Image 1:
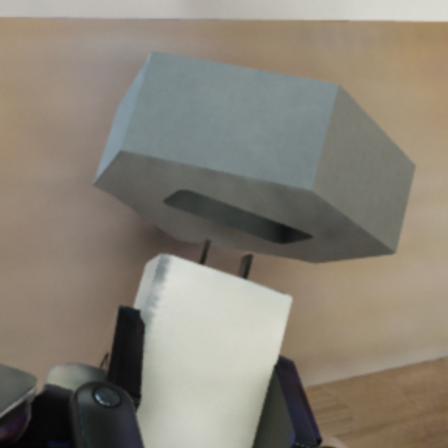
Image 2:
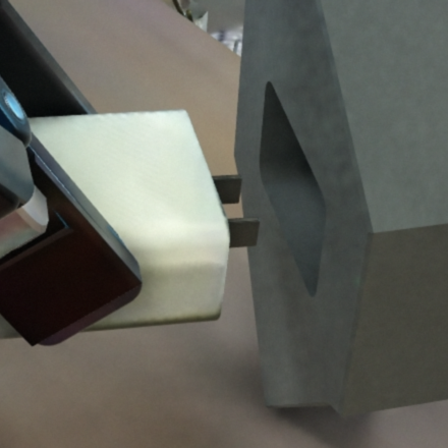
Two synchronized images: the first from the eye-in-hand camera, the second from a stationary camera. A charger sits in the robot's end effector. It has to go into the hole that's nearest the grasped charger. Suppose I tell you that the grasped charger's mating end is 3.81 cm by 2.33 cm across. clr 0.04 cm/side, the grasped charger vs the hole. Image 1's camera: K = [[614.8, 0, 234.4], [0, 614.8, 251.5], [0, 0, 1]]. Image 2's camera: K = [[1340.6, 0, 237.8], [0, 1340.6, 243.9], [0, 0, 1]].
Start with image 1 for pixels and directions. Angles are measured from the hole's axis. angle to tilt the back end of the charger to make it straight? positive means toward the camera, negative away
-3.2°

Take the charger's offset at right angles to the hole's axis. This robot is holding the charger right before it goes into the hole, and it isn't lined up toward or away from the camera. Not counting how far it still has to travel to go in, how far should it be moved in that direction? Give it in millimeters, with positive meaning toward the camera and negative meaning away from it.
+3.6 mm

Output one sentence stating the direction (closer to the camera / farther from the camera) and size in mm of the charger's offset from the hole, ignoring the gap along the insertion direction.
The charger is 3.6 mm farther from the camera.

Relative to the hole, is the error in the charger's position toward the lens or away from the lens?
Away from the lens
